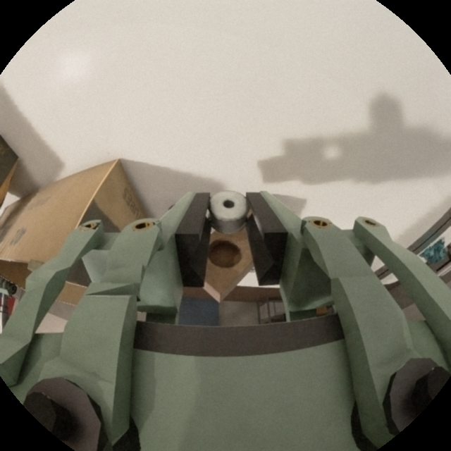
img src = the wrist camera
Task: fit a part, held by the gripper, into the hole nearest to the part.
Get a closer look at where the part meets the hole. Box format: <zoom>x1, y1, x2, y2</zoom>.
<zoom>180, 180, 280, 280</zoom>
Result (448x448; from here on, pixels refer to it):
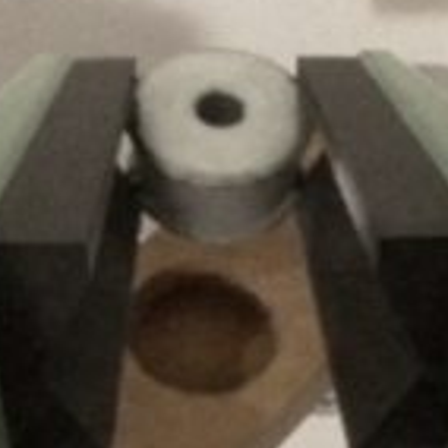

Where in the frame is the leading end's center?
[215, 173]

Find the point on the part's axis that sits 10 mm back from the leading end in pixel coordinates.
[219, 118]

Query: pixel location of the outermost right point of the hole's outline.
[281, 328]

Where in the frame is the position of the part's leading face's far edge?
[219, 110]

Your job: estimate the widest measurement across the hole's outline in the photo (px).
157 px

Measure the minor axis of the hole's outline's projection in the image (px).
134 px

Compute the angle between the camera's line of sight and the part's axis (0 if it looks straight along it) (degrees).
39.9 deg

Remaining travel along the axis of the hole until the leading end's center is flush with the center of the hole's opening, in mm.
32 mm

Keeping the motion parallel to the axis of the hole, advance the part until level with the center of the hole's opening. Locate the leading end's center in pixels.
[206, 308]

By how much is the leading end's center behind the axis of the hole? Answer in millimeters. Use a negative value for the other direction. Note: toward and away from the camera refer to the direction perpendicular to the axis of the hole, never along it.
3

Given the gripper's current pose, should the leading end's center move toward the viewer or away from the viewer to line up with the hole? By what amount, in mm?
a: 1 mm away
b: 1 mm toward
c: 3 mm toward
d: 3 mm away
c
